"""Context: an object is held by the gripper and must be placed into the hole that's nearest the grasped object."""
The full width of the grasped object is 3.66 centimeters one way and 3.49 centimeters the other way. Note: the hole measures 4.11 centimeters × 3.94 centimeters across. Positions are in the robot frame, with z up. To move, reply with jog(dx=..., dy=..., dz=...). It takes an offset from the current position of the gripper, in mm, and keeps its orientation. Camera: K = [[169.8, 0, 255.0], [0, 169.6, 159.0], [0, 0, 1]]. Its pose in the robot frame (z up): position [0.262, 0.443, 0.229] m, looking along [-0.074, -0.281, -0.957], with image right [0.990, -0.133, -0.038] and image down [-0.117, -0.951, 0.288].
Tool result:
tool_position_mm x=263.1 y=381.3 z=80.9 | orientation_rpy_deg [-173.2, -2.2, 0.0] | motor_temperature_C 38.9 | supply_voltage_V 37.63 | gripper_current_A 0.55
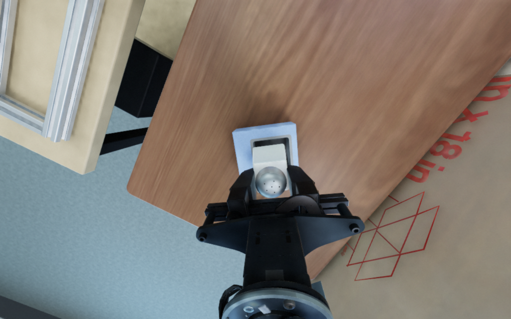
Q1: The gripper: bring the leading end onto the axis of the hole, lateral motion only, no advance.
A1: jog(dx=3.4, dy=4.0, dz=0.0)
